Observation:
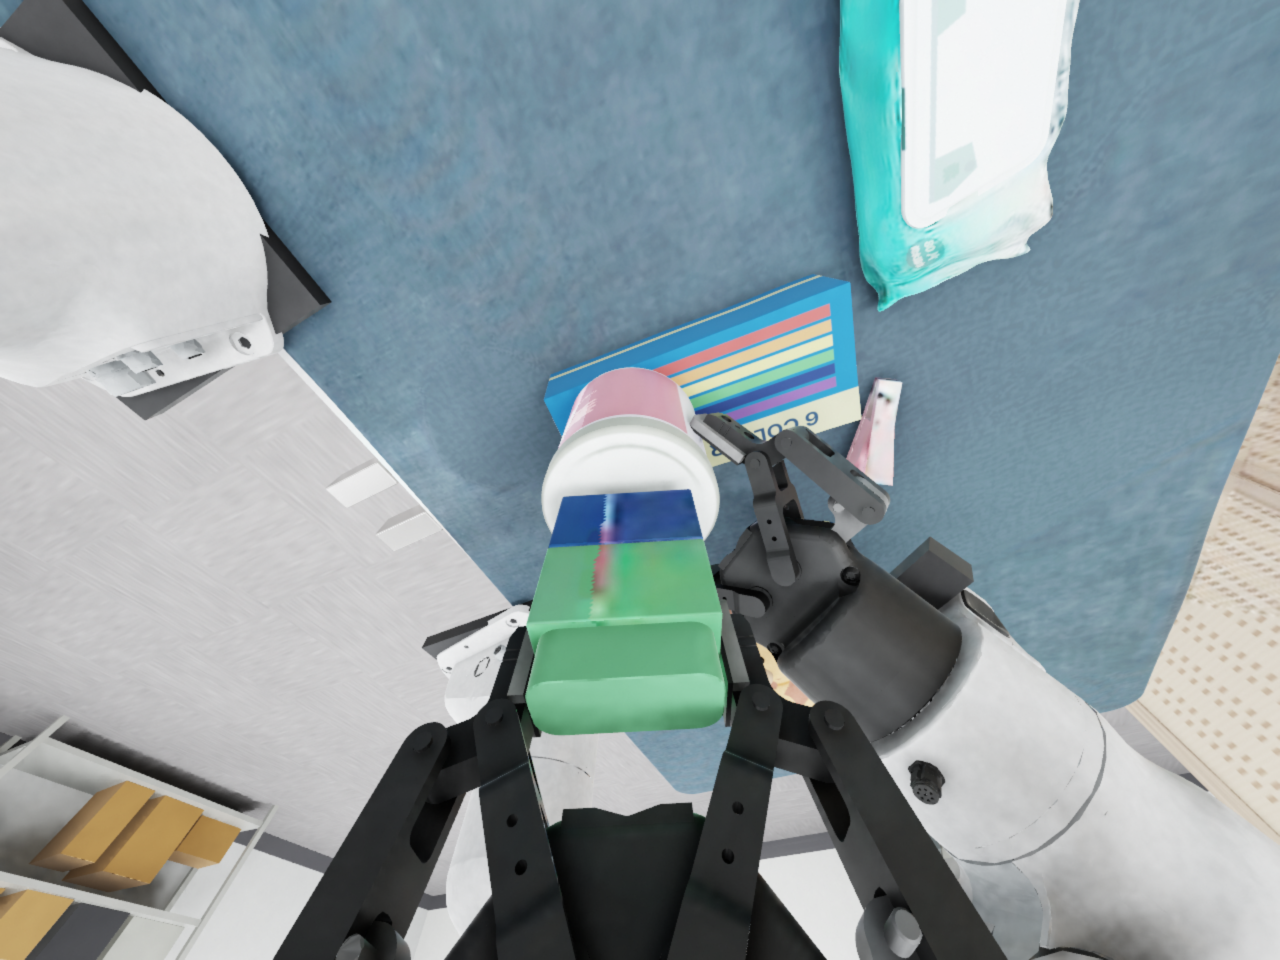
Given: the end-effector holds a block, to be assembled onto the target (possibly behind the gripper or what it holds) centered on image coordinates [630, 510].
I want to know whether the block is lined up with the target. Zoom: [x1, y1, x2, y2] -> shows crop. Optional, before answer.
[370, 320, 850, 800]
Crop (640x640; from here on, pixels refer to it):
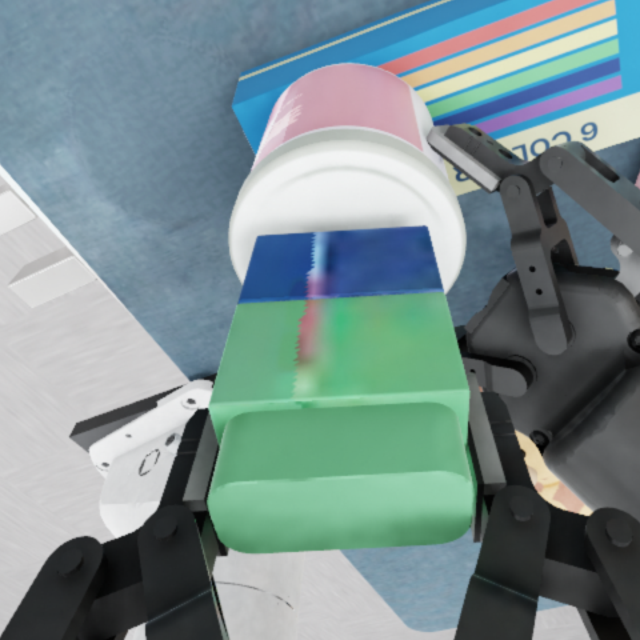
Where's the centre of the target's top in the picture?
(347, 254)
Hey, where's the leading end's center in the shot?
(347, 297)
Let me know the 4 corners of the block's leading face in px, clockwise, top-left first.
(256, 234), (428, 223), (427, 352), (278, 361)
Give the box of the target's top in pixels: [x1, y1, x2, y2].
[230, 147, 465, 338]
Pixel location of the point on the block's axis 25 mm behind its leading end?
(347, 343)
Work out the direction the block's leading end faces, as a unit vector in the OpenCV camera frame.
[-0.02, -0.49, 0.87]
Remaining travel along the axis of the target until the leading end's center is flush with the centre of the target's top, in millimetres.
15.5 mm
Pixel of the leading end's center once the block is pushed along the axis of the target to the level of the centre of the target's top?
(348, 272)
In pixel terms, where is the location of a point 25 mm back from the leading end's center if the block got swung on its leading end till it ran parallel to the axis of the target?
(346, 346)
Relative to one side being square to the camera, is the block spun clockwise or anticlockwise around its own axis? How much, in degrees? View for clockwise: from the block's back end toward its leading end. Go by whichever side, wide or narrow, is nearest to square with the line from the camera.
4 degrees anticlockwise
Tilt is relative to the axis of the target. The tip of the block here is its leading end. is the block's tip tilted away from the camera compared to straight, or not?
yes
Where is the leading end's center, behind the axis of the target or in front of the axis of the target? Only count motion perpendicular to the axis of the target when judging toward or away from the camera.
behind
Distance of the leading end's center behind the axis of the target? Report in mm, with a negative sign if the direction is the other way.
9.1
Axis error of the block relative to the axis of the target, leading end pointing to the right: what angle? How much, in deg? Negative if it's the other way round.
-1
